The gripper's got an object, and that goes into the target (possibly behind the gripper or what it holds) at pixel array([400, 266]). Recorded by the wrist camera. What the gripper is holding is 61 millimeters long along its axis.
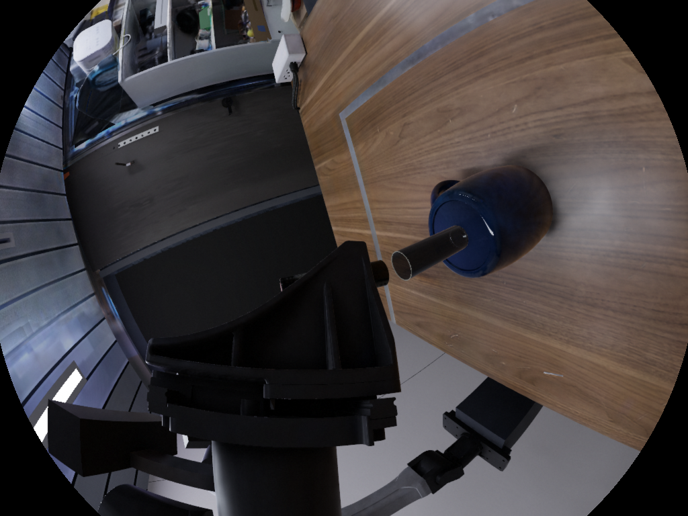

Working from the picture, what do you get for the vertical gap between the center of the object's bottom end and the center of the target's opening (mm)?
9.5 mm
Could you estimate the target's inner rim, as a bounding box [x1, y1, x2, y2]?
[391, 252, 410, 279]
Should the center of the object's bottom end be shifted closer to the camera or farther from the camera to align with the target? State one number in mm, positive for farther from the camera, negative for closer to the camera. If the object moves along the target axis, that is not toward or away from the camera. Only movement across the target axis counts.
-6.5
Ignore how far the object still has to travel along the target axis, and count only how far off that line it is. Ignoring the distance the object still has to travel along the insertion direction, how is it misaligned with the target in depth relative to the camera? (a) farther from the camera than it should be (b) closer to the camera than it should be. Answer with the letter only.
a
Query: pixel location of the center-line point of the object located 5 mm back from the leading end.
(375, 274)
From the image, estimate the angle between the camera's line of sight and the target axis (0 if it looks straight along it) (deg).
58°
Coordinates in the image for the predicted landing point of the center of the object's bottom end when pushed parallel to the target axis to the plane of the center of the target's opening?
(395, 266)
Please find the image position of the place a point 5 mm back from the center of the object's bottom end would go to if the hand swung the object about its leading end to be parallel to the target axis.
(376, 275)
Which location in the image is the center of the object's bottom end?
(383, 272)
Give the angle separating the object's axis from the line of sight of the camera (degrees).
64°
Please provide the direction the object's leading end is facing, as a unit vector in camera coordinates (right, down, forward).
[0.93, -0.18, 0.31]
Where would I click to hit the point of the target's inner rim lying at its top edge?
(394, 252)
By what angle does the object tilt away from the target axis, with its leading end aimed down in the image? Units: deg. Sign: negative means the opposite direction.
11
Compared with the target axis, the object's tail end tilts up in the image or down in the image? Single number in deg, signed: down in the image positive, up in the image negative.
-11
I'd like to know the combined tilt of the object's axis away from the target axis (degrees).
11°
